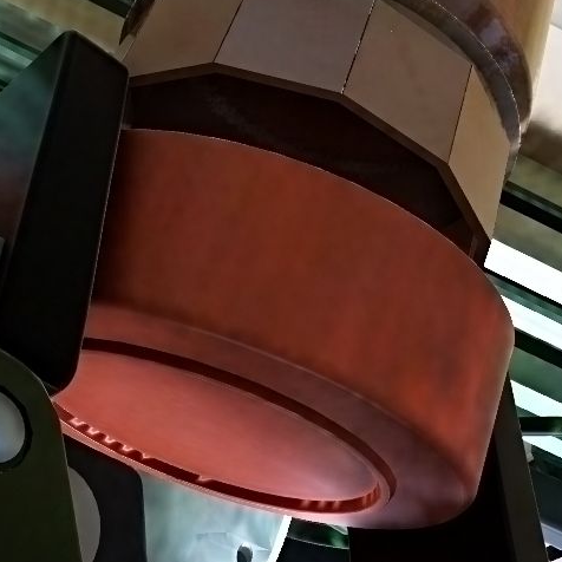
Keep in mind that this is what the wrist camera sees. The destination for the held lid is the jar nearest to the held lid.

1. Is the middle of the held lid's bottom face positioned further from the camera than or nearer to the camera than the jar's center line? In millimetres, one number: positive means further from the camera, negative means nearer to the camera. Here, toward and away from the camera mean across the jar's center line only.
0

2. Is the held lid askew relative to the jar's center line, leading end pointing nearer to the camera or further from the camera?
nearer

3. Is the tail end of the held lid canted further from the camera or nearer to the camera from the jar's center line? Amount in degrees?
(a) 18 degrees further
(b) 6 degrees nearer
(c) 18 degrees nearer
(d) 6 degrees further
d

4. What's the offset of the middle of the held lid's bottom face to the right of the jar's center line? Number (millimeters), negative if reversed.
1

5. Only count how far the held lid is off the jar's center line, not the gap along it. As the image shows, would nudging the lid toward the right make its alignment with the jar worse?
Yes
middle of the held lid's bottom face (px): (256, 282)
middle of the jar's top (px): (271, 220)
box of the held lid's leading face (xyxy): [15, 127, 514, 394]
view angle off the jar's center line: 57 degrees
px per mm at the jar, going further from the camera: 4.7

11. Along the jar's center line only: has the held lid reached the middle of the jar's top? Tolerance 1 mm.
no
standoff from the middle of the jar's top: 8 mm
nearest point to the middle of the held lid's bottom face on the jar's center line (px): (249, 278)
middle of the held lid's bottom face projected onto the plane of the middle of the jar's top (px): (277, 223)
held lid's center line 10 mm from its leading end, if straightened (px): (227, 361)
